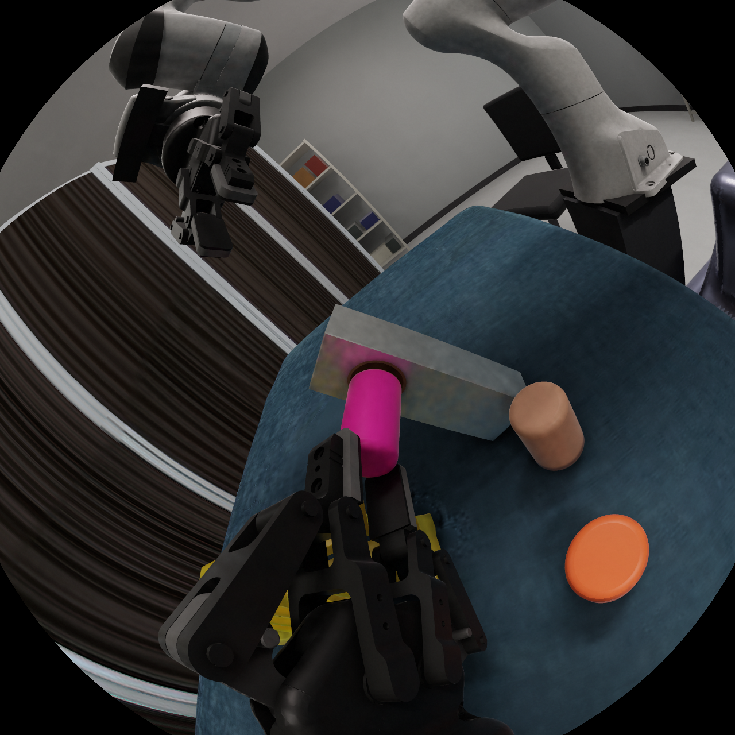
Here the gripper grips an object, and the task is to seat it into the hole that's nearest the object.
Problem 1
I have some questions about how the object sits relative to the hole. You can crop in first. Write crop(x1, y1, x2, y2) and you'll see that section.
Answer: crop(310, 330, 480, 500)
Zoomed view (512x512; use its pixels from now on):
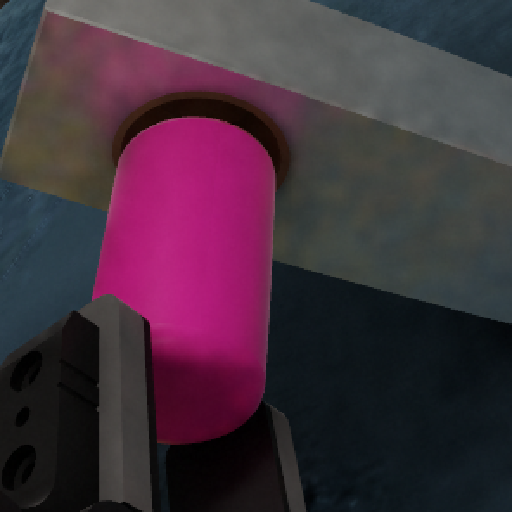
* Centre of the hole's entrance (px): (200, 158)
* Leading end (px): (195, 179)
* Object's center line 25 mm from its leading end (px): (190, 271)
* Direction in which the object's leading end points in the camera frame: [0.06, -0.60, 0.80]
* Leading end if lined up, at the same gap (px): (197, 185)
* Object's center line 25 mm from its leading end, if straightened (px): (185, 277)
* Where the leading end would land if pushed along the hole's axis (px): (198, 152)
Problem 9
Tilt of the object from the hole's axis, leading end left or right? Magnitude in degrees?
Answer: 2 degrees left
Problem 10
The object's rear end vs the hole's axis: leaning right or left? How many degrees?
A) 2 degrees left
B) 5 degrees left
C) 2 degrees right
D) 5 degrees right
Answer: C
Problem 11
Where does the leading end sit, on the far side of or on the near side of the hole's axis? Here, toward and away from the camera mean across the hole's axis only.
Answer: Near side
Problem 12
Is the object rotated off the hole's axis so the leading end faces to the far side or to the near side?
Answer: Far side
